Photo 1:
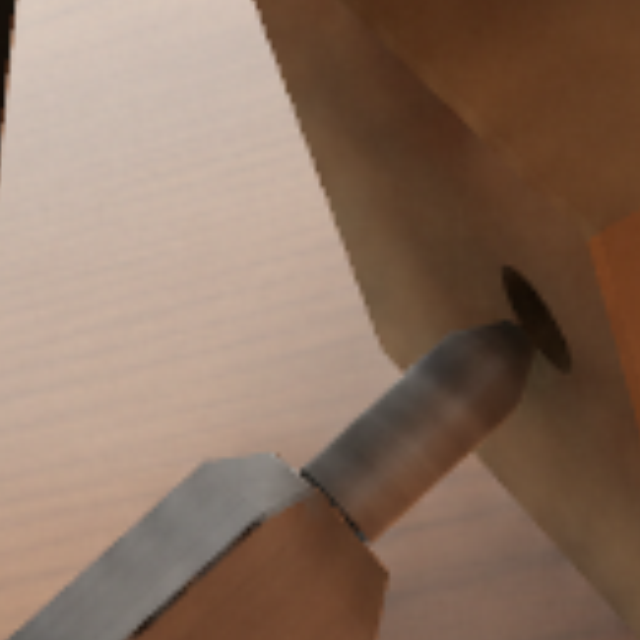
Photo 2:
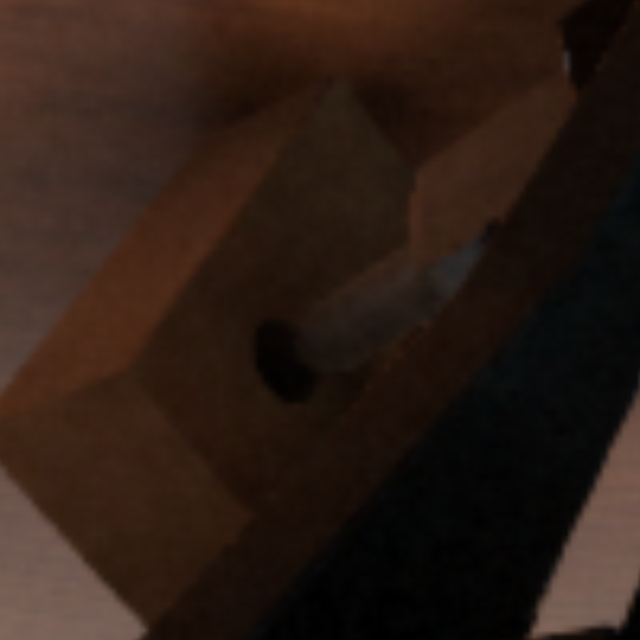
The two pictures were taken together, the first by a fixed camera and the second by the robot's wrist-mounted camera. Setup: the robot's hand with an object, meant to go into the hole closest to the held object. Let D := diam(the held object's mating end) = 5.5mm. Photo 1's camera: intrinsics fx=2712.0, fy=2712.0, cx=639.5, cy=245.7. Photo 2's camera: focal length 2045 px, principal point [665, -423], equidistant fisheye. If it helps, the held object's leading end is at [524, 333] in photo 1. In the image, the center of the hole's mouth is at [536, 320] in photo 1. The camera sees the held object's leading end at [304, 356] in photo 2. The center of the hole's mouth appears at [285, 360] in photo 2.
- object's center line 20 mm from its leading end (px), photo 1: [246, 589]
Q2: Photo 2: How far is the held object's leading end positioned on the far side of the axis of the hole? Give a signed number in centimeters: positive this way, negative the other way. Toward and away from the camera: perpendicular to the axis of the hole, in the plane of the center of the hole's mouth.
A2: 0.16
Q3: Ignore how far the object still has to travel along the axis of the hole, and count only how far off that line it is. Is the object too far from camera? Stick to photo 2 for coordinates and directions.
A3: Yes
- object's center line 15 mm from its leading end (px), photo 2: [451, 259]
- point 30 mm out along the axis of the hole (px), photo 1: [42, 622]
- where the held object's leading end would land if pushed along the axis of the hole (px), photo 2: [298, 358]
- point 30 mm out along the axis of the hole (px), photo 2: [602, 226]
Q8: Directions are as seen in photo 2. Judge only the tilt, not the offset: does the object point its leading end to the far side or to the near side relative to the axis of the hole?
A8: near side
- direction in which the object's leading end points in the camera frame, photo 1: [0.72, -0.66, 0.21]
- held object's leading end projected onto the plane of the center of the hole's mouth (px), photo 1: [533, 327]
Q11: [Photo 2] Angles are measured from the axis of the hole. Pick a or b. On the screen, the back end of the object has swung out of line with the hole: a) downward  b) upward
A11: b
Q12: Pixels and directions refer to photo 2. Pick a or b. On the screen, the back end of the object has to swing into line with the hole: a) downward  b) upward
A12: a
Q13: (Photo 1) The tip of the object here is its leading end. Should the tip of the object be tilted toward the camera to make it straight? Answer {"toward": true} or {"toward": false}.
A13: {"toward": false}
